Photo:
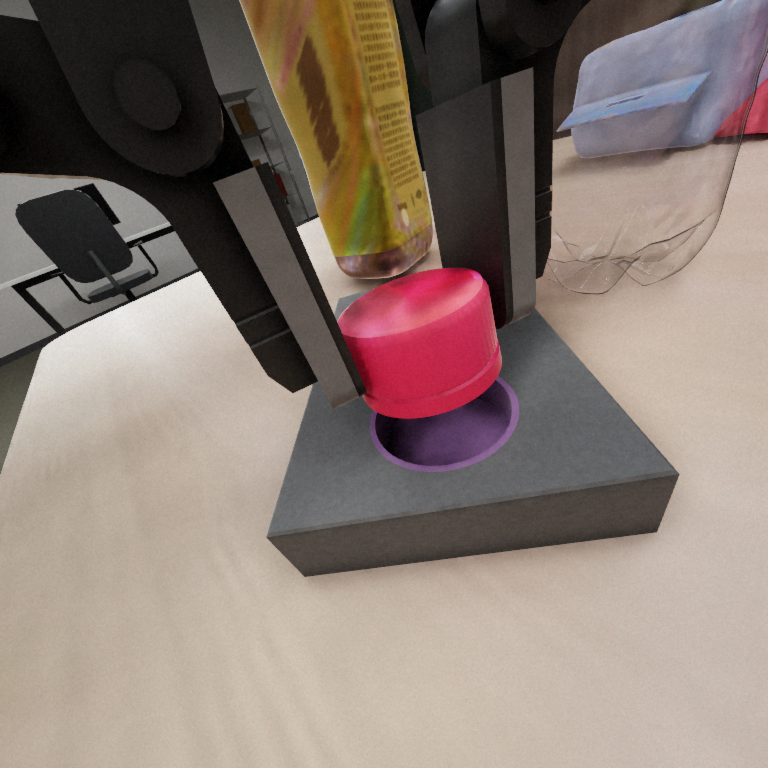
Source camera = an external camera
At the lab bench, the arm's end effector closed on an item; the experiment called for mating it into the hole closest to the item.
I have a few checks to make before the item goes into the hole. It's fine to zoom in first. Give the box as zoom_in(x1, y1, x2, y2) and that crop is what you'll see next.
zoom_in(260, 240, 600, 580)
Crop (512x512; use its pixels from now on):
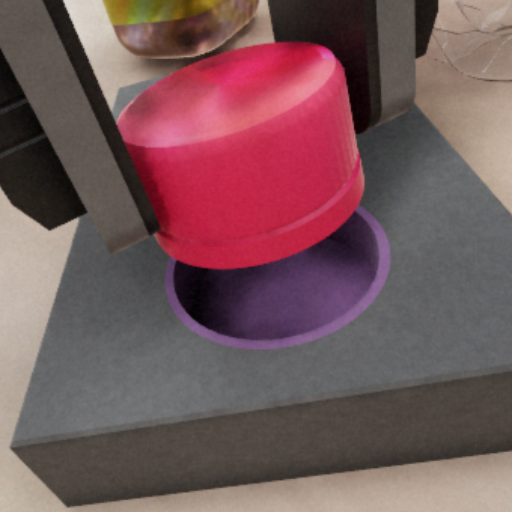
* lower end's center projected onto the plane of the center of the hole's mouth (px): (270, 264)
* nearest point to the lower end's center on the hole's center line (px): (253, 187)
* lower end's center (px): (253, 196)
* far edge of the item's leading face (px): (241, 149)
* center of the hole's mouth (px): (270, 255)
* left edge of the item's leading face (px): (152, 224)
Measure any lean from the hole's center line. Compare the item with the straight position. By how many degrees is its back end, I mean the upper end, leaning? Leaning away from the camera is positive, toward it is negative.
+3°
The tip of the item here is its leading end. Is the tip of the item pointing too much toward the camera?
Yes
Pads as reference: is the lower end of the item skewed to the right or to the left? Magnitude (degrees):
right, 1°
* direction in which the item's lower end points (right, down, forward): [0.31, 0.79, 0.53]
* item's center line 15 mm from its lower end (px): (224, 99)
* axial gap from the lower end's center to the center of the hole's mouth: 13.7 mm
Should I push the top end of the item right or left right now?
Right
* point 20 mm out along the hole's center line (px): (243, 150)
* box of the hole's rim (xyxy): [173, 193, 379, 339]
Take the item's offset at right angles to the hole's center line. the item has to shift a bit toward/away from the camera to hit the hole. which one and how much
away, 2.2 mm
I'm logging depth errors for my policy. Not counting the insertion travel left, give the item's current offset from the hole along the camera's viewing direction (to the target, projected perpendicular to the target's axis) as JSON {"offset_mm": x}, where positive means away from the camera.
{"offset_mm": -2.2}
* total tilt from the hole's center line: 4°
